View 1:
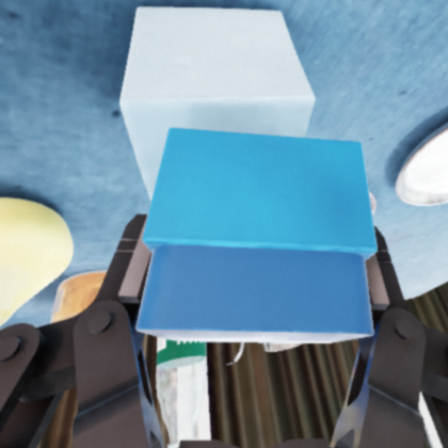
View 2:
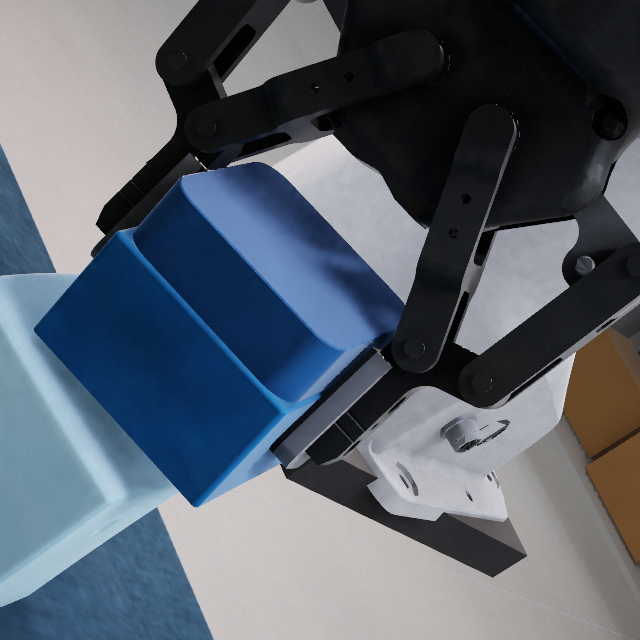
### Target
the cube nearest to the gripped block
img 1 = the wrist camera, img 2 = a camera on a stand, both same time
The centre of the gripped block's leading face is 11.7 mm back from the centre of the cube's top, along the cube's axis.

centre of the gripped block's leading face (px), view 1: (261, 180)
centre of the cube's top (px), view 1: (223, 166)
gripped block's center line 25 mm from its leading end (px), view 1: (258, 241)
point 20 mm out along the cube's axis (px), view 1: (227, 206)
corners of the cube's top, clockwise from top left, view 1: (117, 106), (314, 100), (287, 202), (154, 215)
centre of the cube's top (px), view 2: (99, 375)
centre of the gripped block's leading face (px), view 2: (167, 396)
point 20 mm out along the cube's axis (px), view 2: (158, 334)
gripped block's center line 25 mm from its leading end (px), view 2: (225, 331)
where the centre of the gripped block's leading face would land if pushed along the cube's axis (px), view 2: (133, 419)
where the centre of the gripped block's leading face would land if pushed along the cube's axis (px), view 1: (257, 157)
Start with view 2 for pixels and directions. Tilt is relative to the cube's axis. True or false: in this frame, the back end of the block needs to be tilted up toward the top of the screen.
False
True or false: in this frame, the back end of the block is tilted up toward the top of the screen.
True
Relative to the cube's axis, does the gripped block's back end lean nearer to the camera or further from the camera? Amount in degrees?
6.8 degrees nearer
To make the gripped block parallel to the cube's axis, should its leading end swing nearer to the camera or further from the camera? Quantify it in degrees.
6.8 degrees nearer
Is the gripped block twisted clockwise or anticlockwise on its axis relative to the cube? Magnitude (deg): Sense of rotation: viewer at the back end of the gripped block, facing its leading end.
1.6 degrees anticlockwise
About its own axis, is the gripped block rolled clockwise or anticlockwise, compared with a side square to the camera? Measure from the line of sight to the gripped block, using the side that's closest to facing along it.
clockwise
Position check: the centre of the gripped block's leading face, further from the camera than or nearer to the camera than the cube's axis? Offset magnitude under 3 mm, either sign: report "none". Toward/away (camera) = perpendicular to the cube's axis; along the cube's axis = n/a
none
